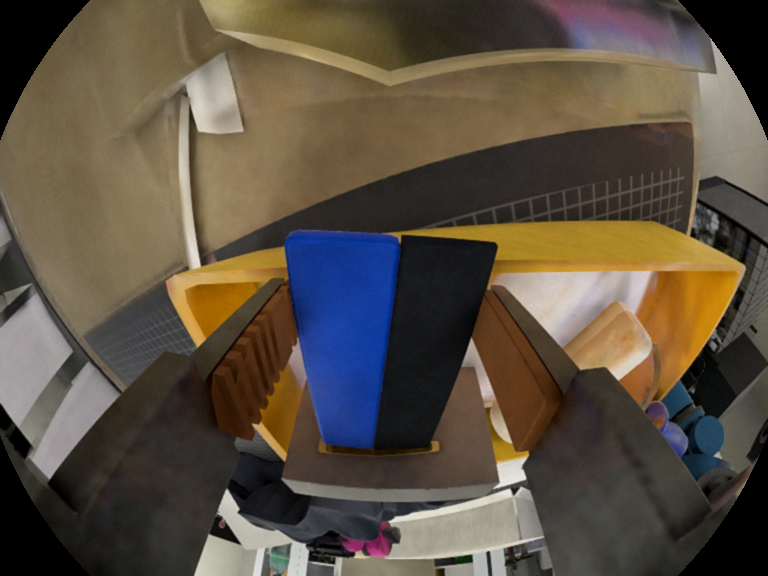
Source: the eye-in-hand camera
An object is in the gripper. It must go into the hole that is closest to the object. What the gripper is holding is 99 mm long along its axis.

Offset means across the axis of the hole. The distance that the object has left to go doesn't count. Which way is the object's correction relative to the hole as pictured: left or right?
Right
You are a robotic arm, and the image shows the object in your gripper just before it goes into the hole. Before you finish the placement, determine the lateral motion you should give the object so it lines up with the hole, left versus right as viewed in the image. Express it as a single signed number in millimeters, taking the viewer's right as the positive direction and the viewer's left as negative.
+0.9 mm
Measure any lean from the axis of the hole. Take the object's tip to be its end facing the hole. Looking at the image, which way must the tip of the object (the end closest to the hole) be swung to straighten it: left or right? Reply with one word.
right
